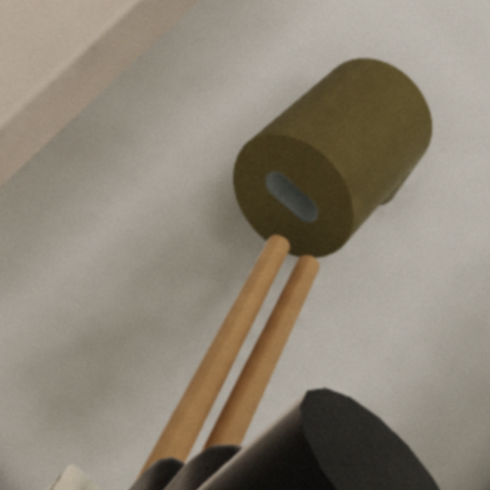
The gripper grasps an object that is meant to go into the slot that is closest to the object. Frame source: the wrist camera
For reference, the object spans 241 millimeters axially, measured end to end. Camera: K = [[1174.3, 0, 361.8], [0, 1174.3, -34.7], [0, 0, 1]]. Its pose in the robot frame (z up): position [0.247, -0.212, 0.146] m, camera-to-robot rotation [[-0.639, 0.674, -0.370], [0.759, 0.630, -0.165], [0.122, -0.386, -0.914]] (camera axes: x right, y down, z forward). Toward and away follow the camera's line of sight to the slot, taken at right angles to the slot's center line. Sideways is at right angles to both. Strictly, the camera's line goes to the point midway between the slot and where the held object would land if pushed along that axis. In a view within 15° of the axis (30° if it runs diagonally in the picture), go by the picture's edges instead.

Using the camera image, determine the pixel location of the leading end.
(295, 251)
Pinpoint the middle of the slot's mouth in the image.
(291, 197)
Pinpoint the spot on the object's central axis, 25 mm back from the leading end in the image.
(252, 336)
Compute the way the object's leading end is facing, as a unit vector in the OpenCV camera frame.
[0.27, -0.43, 0.86]
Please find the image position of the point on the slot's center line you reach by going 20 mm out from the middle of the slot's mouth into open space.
(243, 244)
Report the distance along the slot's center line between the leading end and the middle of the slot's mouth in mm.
16 mm
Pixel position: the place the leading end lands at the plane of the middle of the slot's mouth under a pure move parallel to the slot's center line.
(332, 212)
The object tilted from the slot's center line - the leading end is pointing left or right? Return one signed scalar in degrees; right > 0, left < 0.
-12
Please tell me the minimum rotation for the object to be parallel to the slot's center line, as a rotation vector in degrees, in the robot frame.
[7, 2, -10]
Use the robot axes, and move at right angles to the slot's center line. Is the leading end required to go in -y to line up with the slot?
yes
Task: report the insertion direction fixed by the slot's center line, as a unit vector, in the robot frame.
[-0.81, 0.00, -0.58]
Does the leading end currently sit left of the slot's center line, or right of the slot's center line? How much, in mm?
9 mm right
